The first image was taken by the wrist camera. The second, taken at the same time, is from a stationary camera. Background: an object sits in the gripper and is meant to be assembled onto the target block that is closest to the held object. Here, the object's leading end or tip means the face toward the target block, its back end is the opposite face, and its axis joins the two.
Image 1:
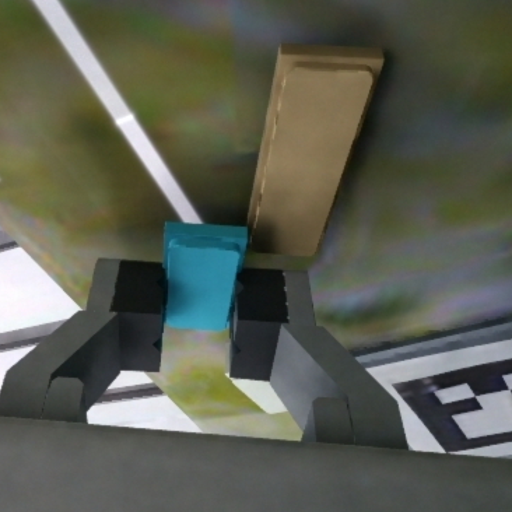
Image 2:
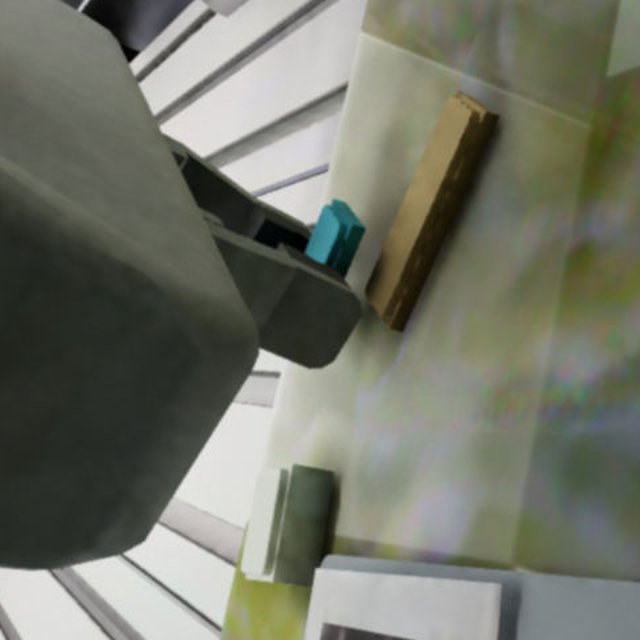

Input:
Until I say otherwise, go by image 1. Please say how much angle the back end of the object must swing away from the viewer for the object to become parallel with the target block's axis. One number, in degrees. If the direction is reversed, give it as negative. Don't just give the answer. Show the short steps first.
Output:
Leading end at x=200, y=272
10 mm back along its center line: x=198, y=312
If it were straight, that would be at x=198, y=312
The difference has a component of 0.3 px away from the viewer
At about 2.78 px/mm, that's 0.3 / 2.78 = 0.1 mm
Its back end leans asin(0.1 / 10) = 1° that way, so its leading end points toward the viewer
So: -1

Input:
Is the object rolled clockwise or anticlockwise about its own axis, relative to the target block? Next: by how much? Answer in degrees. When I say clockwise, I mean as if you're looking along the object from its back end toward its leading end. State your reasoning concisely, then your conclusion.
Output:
Across its leading end, its midline runs from x=163, y=270 to x=238, y=275
Matched to the target block, that would run from x=163, y=270 to x=238, y=275
So it's rolled about 0°
So: 0°

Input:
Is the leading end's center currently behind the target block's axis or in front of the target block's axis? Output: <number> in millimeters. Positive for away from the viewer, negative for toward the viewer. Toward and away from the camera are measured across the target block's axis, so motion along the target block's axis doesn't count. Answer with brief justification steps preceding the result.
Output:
Image 1: leading end at x=200, y=272, target block at x=302, y=177
Image 2: leading end at x=328, y=280, target block at x=415, y=206
Let g be the gap along the axis, d the offset away from image 1's camera, and s the offset to the right in image 1
s ≈ -19.6 mm
In image 1 it looks 17.9 mm out along the axis: 0.7 g + 0.71 d + 0.08 s = 17.9
In image 2 it looks 21.2 mm across the axis (down is positive): 0.99 d + 0.11 s = 21.2
Solving: g = 3.9 mm, d = 23.6 mm
So: 23.6

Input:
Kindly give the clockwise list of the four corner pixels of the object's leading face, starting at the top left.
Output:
x=165, y=220, x=247, y=226, x=229, y=316, x=161, y=310

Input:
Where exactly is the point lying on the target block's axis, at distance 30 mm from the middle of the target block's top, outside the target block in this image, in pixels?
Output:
x=312, y=315

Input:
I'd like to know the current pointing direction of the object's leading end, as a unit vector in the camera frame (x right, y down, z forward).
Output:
[0.10, -0.80, 0.60]

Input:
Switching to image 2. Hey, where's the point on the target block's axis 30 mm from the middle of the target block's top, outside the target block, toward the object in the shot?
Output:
x=277, y=160

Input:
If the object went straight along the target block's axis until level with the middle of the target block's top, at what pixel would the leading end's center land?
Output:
x=345, y=284

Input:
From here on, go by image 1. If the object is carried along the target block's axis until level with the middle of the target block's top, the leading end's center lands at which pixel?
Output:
x=201, y=257
